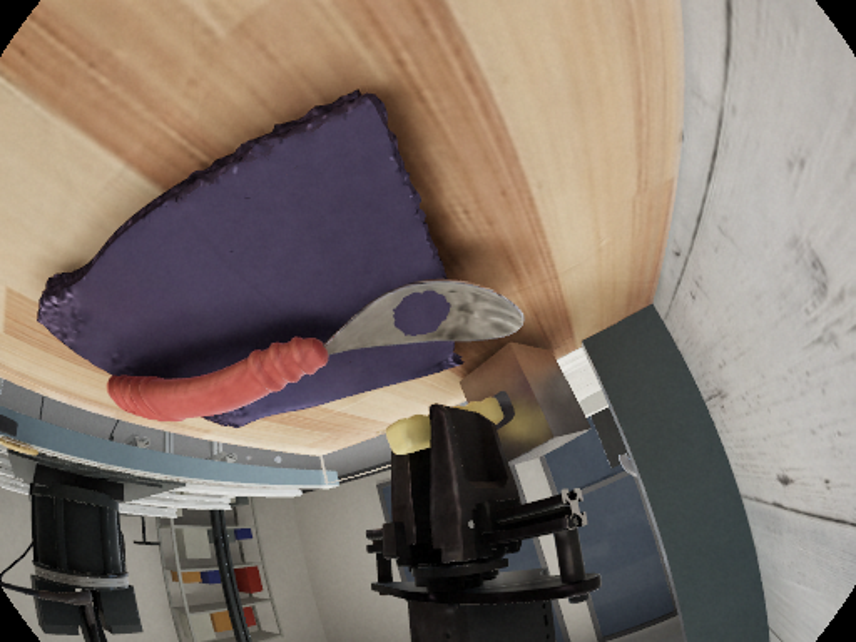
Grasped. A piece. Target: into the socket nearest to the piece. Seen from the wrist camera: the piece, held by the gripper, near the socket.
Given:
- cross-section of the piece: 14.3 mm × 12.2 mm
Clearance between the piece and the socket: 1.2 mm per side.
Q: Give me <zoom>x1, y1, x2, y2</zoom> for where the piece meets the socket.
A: <zoom>380, 360, 550, 530</zoom>
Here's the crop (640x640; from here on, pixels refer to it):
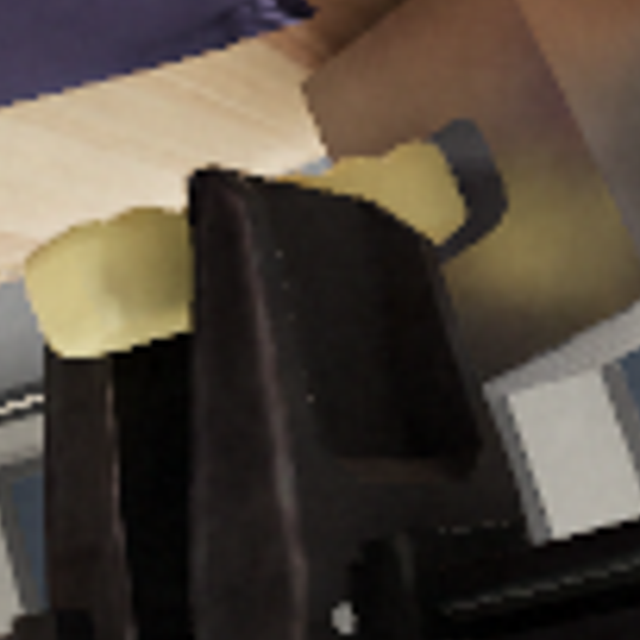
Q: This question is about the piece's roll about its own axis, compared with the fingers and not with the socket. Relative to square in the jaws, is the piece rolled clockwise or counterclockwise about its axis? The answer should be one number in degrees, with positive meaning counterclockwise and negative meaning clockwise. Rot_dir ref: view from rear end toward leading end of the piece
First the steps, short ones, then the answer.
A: Across its leading end, its midline runs from x=400, y=160 to x=439, y=242
Square in the fingers, that would run from x=402, y=159 to x=437, y=243
So it's rolled about 4° counterclockwise
Final answer: 4
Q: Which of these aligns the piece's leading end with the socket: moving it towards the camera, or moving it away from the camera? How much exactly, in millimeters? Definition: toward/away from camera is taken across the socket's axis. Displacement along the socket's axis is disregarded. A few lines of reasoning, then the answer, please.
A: Leading end at x=420, y=200, socket at x=444, y=195
Gap along the axis ≈ 1.7 mm
Pushed straight in, it lands at x=428, y=200
Its miss has a component of 15.7 px away from the camera
Scale that way ≈ 6.67 px/mm
Offset = 15.7 / 6.67 = 2.4 mm
Final answer: 2.4 mm towards
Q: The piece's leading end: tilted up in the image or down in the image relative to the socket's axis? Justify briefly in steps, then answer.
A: Leading end at x=420, y=200
50 mm back along its center line: x=98, y=283
If it were straight, that would be at x=87, y=210
The difference has a component of 72.8 px down in the image
At about 10.7 px/mm, that's 72.8 / 10.7 = 6.8 mm
Its rear end leans asin(6.8 / 50) = 8° that way, so its leading end points up in the image
Final answer: Up
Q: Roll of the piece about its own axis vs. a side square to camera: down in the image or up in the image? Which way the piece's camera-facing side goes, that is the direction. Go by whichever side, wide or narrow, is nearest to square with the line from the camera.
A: Up
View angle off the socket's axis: 36°
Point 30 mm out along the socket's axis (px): x=269, y=202
